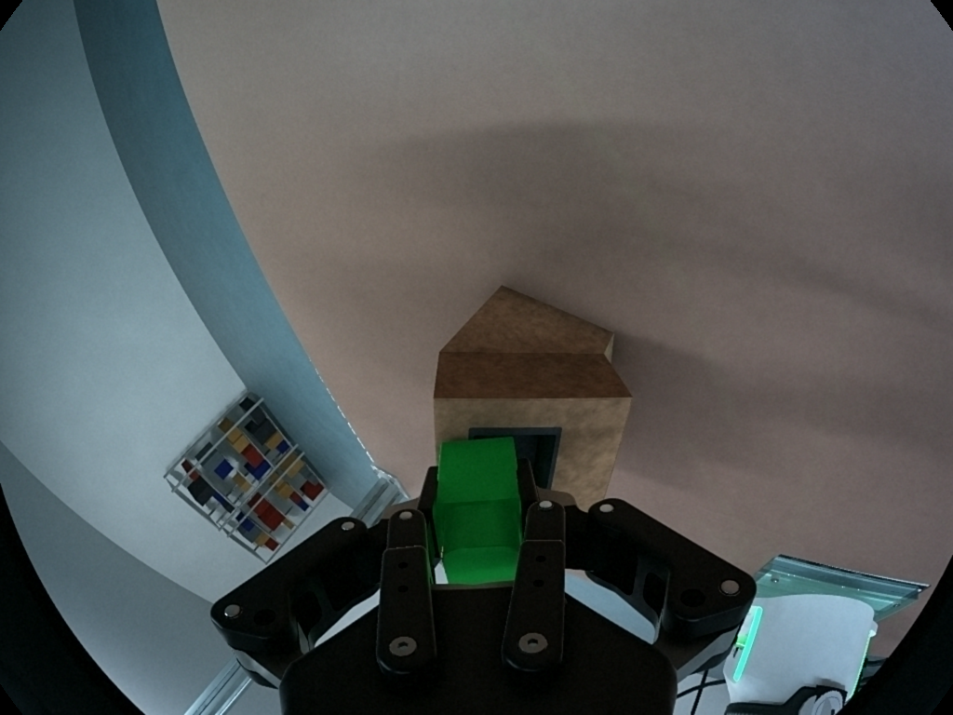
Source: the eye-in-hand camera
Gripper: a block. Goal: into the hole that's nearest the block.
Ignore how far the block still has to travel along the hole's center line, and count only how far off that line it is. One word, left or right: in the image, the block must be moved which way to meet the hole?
right
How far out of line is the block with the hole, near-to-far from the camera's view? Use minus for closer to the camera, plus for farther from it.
-3.2 mm
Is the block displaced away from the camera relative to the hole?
No
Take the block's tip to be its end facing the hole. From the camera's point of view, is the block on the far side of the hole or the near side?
The near side
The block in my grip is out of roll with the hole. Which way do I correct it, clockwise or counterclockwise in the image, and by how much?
Clockwise, by 6°.
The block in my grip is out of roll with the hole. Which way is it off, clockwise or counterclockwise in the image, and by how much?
Counterclockwise, by 6°.
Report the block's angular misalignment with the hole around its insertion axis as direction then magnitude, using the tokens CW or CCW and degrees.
CCW 6
